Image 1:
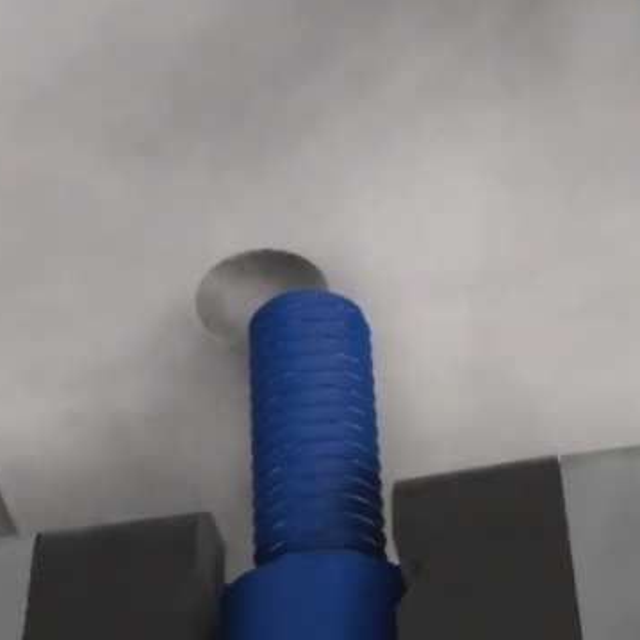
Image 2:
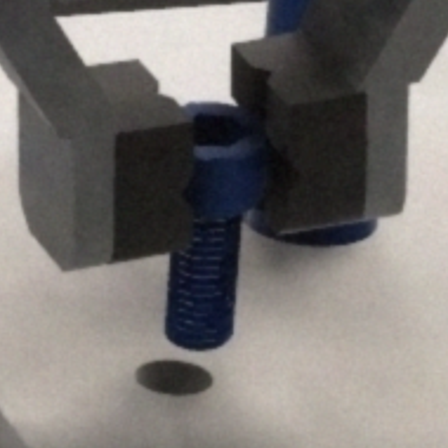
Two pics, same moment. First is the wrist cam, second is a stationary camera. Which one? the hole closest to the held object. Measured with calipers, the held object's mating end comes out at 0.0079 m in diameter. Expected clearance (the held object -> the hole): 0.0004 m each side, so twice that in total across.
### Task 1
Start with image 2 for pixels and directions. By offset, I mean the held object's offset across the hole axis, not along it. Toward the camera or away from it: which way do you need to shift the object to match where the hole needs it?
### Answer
Toward
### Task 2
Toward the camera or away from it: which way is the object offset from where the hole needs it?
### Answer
Away
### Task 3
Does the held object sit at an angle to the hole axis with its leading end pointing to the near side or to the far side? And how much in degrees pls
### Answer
10° to the far side
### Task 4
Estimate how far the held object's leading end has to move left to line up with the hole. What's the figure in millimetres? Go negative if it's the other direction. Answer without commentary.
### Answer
2.4
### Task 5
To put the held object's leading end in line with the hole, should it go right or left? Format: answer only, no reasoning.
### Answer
Left
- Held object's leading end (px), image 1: [309, 326]
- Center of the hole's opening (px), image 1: [262, 300]
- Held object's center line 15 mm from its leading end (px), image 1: [319, 529]
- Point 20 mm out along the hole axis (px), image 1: [284, 531]
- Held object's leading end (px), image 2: [198, 333]
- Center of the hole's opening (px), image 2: [173, 376]
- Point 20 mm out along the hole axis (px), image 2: [187, 217]
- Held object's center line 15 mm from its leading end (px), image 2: [206, 225]
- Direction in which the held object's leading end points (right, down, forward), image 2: [-0.05, 0.84, 0.54]
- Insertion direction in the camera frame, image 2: [-0.07, 0.92, 0.38]
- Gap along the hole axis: 4.6 mm
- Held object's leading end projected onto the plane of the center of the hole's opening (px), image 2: [195, 370]
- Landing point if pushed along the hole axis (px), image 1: [303, 278]
